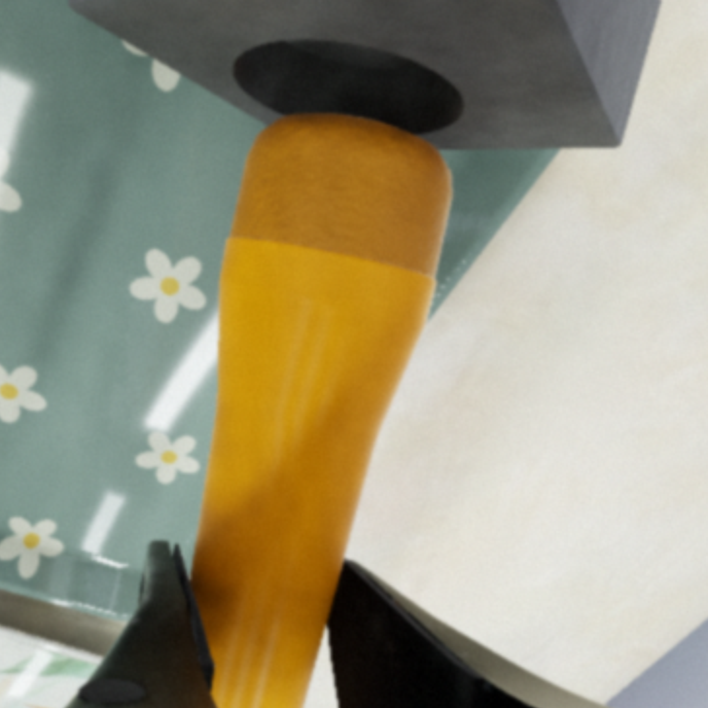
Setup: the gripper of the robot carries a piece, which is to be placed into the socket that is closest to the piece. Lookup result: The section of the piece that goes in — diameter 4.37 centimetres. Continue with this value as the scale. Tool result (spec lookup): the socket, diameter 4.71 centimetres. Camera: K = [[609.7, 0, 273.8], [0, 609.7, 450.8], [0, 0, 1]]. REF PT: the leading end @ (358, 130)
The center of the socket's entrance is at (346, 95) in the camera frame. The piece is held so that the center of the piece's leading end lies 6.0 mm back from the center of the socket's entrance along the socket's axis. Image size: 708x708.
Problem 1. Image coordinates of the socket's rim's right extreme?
(460, 116)
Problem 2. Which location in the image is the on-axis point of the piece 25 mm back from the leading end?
(332, 255)
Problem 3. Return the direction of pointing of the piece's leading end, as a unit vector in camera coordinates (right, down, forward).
[0.20, -0.95, -0.24]
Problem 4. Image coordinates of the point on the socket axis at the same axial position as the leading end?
(340, 127)
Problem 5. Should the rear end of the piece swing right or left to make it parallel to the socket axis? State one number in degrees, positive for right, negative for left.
1
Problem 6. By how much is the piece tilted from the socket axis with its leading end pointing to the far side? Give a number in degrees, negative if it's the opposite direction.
-1
